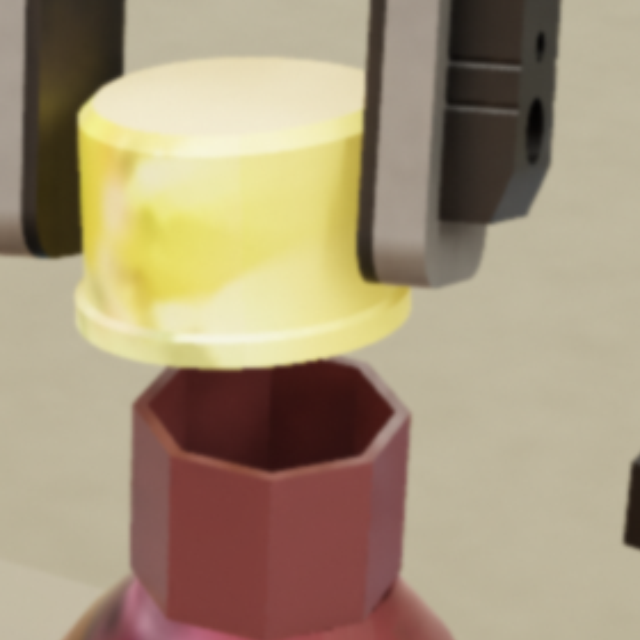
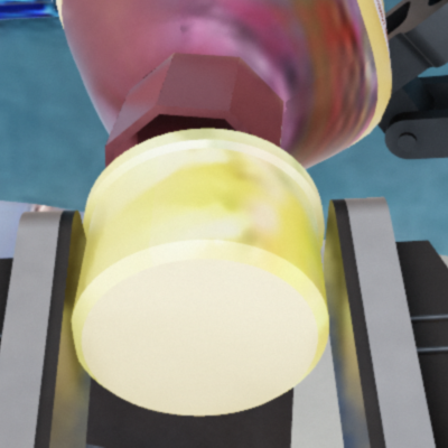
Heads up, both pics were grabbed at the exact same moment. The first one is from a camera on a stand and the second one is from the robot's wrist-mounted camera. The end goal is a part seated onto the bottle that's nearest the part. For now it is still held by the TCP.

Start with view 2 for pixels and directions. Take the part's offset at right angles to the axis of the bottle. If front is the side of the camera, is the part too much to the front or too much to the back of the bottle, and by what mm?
Too much to the front, 1 mm.

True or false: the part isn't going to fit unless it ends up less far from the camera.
False

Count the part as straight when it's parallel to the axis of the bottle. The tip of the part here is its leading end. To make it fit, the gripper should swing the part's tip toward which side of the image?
Right

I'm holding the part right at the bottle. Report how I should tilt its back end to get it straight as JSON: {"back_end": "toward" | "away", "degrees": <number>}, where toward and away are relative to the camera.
{"back_end": "toward", "degrees": 5}

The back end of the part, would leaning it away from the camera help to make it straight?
No

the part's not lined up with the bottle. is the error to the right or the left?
to the right

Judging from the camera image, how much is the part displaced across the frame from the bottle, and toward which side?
3 mm toward the right
